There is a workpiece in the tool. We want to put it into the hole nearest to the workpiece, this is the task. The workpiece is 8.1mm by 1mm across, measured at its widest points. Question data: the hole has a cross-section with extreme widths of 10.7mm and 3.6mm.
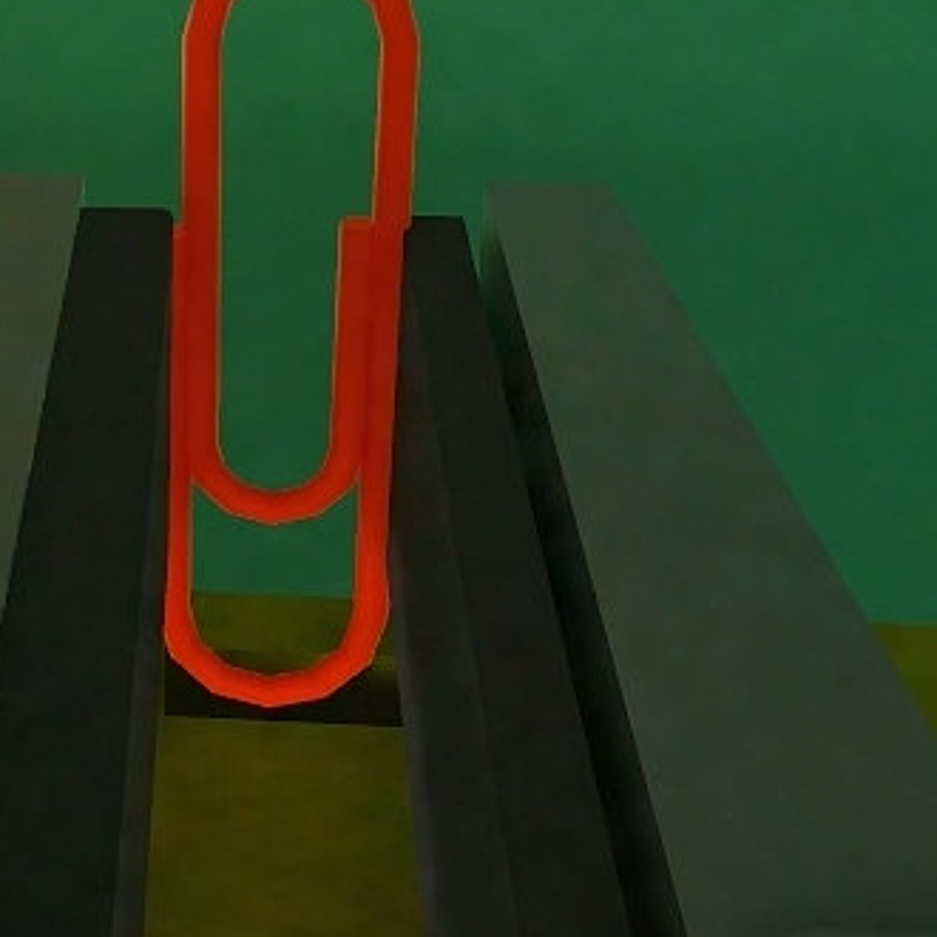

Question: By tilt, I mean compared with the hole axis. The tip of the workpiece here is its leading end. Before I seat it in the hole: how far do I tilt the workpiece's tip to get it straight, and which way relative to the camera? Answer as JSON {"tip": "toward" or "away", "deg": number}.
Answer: {"tip": "away", "deg": 12}
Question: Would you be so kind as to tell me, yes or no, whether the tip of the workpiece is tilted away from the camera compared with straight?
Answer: No
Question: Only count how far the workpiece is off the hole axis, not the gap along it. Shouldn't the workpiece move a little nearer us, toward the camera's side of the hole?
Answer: No
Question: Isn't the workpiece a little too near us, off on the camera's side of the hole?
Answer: Yes
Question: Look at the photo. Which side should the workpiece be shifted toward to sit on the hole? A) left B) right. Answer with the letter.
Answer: B
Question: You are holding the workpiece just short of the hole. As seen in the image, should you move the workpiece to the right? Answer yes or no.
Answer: Yes
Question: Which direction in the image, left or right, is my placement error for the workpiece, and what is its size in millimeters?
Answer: Left, 1.0 mm
